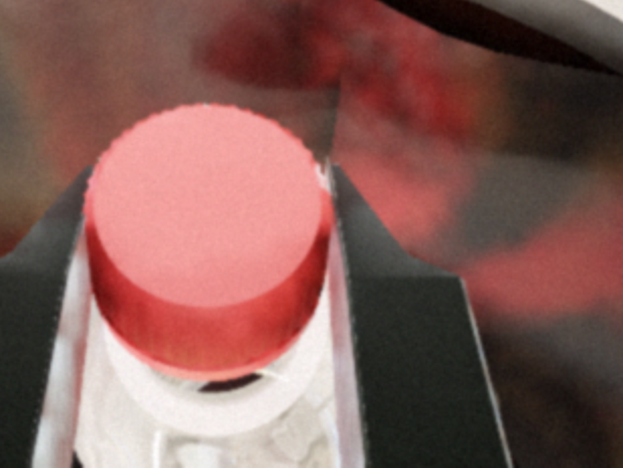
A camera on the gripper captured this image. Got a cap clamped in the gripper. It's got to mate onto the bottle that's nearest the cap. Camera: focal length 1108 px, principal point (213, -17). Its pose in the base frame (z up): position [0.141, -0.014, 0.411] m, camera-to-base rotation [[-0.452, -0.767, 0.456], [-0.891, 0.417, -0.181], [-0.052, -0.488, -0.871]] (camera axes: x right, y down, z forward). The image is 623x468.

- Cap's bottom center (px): (207, 266)
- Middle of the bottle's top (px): (215, 313)
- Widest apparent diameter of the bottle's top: 231 px
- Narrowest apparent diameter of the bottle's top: 223 px
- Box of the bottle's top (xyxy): [103, 204, 328, 433]
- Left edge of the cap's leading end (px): (91, 265)
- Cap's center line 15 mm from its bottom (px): (207, 210)
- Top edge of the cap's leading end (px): (207, 166)
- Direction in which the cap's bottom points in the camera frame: [0.00, 0.65, 0.76]

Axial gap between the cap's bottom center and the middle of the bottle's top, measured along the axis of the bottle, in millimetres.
Hard to tell from nearly end-on: about 3 to 21 mm. A look from the side would help.
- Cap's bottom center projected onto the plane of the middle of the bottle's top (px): (214, 297)

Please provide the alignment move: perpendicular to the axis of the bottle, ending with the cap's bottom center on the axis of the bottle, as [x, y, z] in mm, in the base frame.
[-2.1, 0.8, 0.0]

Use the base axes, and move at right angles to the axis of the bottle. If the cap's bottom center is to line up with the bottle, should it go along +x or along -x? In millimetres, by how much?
-x, 2.1 mm

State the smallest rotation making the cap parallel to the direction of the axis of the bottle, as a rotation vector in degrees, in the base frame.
[-8, -9, 0]

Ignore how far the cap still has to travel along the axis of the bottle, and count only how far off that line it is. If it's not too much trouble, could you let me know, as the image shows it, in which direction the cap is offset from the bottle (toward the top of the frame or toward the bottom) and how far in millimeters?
Toward the top of the frame, 2.2 mm

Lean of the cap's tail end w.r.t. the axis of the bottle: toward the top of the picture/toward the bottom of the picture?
Up

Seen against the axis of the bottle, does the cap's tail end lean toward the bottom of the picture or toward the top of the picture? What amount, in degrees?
Up, 12°

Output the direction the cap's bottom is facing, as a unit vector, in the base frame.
[-0.15, 0.14, -0.98]
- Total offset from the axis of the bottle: 2.2 mm
